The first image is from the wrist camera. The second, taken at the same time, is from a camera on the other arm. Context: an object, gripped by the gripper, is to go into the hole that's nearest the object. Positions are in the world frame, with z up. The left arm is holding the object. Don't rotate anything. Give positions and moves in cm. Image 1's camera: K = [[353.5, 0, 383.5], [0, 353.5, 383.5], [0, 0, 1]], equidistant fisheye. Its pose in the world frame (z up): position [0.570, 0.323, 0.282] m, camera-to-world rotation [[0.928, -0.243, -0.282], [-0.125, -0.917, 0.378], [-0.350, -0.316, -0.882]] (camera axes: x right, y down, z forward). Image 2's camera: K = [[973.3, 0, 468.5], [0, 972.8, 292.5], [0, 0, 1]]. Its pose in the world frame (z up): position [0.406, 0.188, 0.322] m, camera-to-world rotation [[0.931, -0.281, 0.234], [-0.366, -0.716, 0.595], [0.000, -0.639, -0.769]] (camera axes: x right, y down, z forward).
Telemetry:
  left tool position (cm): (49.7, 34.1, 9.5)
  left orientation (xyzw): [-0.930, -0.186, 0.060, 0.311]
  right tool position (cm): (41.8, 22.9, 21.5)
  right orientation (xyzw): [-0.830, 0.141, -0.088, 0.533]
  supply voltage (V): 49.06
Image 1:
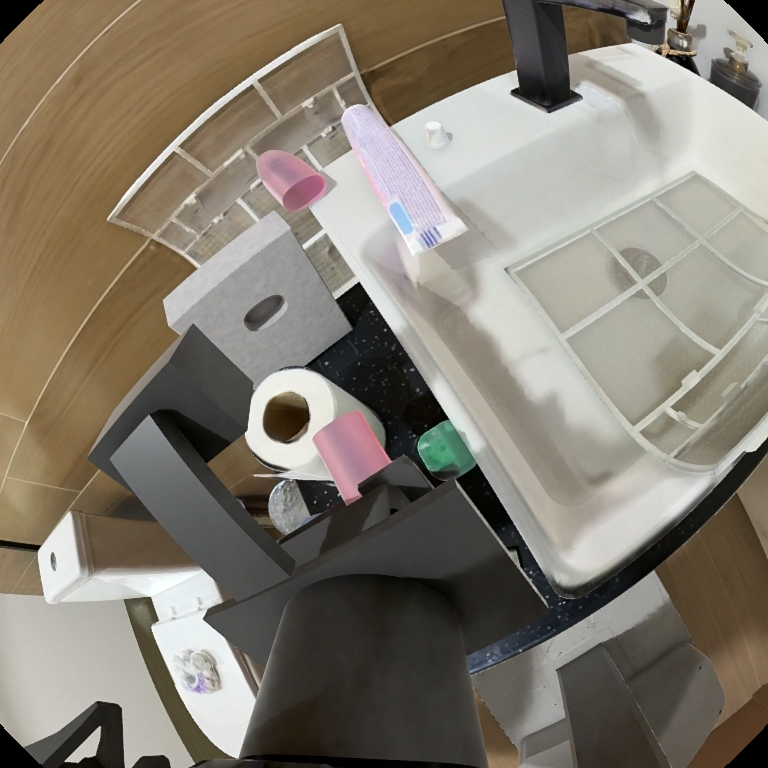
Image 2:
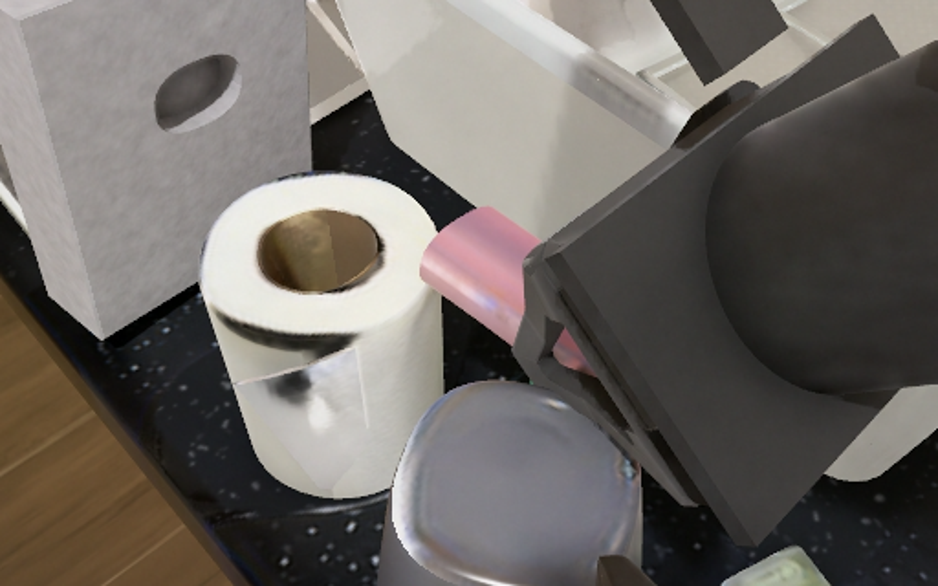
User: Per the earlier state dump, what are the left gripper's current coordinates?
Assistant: (49.7, 34.1, 9.5)
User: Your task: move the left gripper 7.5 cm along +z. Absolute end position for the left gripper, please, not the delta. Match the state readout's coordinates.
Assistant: (49.7, 34.1, 17.0)
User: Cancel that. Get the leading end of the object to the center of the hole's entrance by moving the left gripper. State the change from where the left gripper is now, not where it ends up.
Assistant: (-6.0, 10.9, -0.5)
